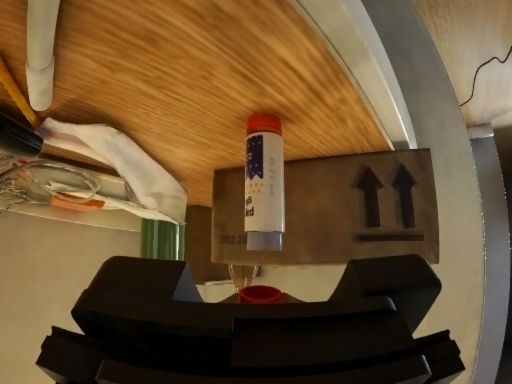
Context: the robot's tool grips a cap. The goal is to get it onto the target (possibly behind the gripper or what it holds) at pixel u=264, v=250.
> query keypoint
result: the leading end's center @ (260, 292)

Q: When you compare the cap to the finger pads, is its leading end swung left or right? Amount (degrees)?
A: 1° right
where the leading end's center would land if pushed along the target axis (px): (261, 250)
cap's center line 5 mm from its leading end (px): (260, 299)

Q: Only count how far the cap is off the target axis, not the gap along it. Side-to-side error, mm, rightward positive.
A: -2.1 mm

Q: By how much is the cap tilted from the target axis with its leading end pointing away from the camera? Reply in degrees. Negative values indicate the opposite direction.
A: -12

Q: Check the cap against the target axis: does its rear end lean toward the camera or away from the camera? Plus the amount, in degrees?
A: 12° away
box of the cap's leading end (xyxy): [239, 285, 281, 300]
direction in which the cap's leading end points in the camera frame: [0.02, -1.00, 0.02]
